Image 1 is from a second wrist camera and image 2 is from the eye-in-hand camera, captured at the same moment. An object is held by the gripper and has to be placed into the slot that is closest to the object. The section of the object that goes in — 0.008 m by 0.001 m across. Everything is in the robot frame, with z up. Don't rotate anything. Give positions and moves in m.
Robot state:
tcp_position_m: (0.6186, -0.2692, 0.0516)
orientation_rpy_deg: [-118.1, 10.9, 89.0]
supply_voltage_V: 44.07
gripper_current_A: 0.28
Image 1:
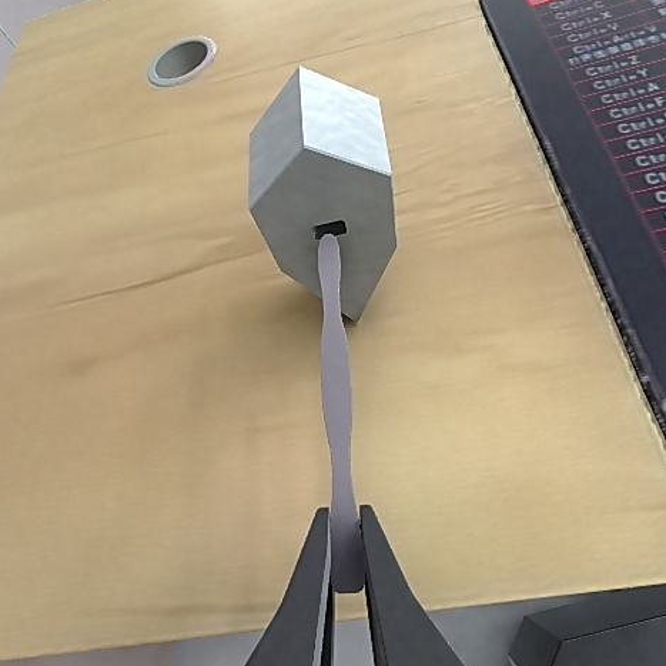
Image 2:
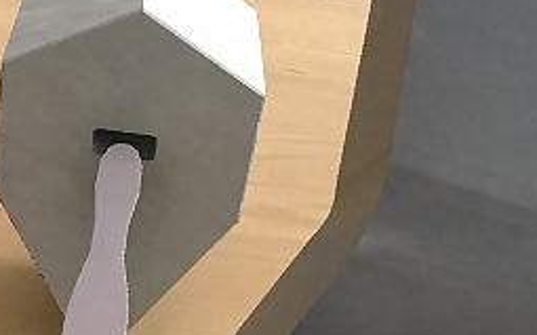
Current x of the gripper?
0.6186 m

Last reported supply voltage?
44.07 V

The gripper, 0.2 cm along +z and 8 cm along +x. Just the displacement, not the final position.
(0.0800, 0.0000, 0.0020)
